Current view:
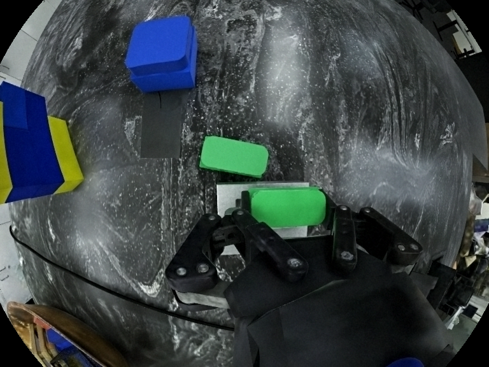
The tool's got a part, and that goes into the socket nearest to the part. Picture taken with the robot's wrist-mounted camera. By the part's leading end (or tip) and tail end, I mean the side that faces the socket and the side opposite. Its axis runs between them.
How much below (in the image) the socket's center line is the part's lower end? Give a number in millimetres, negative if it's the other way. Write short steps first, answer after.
Leading end at (281, 203), socket at (268, 213)
Gap along the axis ≈ 7.3 mm
Pushed straight in, it lands at (278, 202)
Its miss has a component of 11.0 px toward the top of the picture
Scale that way ≈ 0.98 px/mm
Offset = 11.0 / 0.98 = 11.2 mm
Final answer: -11.2
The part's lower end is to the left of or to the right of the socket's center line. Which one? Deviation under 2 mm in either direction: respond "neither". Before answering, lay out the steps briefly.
Leading end at (281, 203), socket at (268, 213)
Gap along the axis ≈ 7.3 mm
Pushed straight in, it lands at (278, 202)
Its miss has a component of 10.3 px to the right
Scale that way ≈ 0.96 px/mm
Offset = 10.3 / 0.96 = 10.7 mm
Final answer: Right
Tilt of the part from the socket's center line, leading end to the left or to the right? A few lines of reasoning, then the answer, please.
Leading end at (281, 203)
30 mm back along its center line: (287, 207)
If it were straight, that would be at (292, 210)
The difference has a component of 5.0 px to the left
At about 1.14 px/mm, that's 5.0 / 1.14 = 4.4 mm
Its tail end leans asin(4.4 / 30) = 8° that way, so its leading end points to the right
Final answer: Right
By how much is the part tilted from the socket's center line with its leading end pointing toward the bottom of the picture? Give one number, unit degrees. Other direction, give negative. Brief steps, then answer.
Leading end at (281, 203)
30 mm back along its center line: (287, 207)
If it were straight, that would be at (292, 210)
The difference has a component of 3.1 px toward the top of the picture
At about 1.21 px/mm, that's 3.1 / 1.21 = 2.6 mm
Its tail end leans asin(2.6 / 30) = 5° that way, so its leading end points toward the bottom of the picture
Final answer: 5
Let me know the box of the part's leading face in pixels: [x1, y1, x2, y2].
[248, 186, 312, 220]
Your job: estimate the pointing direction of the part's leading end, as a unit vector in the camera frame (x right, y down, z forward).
[0.02, 0.00, 1.00]
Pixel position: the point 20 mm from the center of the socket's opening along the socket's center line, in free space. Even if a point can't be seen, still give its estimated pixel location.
(274, 219)
